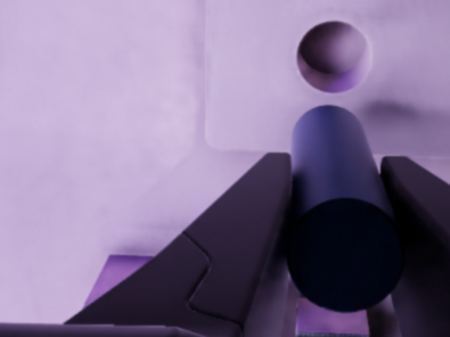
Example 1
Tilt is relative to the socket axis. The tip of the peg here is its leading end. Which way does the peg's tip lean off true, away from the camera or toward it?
Away

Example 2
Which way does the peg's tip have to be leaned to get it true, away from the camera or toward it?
Toward

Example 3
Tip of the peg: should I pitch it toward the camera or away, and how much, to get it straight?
Toward, 7°

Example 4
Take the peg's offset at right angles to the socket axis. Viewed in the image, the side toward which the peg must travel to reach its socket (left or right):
Right

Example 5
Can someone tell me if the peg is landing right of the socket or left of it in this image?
It's landing left of it.

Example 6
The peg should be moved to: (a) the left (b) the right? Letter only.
b

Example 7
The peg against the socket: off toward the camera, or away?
away

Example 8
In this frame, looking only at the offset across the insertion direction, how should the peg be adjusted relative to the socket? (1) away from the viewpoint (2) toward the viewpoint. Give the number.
2
